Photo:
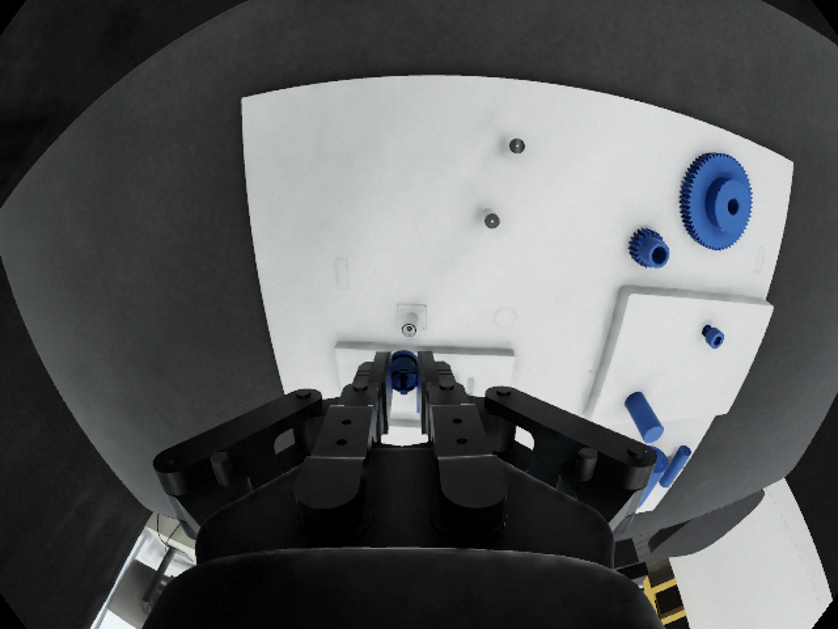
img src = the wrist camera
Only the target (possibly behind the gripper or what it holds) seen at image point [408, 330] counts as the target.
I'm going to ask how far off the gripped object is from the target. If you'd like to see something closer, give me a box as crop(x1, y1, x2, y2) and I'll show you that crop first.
crop(330, 280, 470, 420)
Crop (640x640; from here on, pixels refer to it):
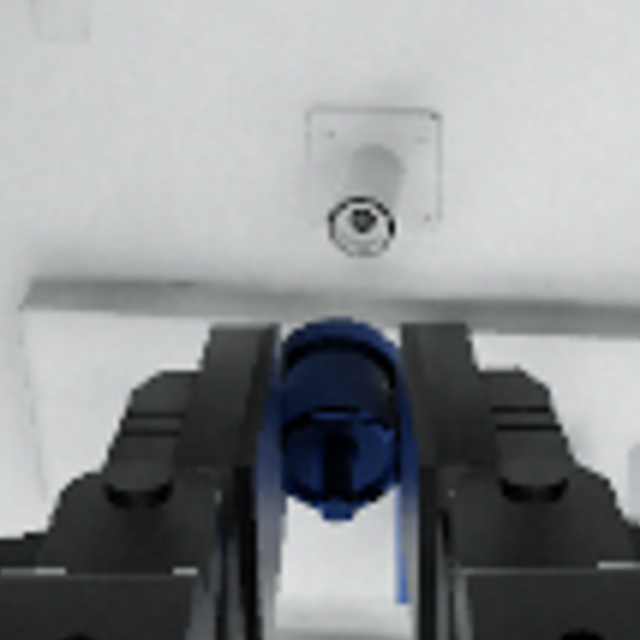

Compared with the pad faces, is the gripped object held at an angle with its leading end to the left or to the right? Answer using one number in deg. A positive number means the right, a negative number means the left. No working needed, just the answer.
+0.1

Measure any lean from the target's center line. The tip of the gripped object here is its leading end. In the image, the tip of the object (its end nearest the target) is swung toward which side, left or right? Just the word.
left

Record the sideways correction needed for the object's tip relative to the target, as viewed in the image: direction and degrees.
Right, 7.0°

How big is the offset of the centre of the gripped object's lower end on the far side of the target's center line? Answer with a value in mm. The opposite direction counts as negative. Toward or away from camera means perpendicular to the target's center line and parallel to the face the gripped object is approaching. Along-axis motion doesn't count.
-3

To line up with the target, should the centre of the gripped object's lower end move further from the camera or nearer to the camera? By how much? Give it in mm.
3 mm further

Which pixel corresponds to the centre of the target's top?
(360,229)

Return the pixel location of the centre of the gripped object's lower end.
(336,372)

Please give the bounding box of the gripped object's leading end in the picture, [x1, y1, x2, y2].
[268, 315, 404, 426]

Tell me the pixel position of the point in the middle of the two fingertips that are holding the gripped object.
(341,442)

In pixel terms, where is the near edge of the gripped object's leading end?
(349,316)

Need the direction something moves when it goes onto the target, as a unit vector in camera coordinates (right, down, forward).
[0.09, -0.44, 0.89]

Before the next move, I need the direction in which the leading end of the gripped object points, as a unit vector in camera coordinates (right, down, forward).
[-0.03, -0.47, 0.88]

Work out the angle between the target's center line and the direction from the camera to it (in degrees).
29.7

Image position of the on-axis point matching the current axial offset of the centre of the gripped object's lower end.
(322,394)

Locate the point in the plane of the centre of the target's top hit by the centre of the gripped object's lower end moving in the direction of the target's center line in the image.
(373,209)
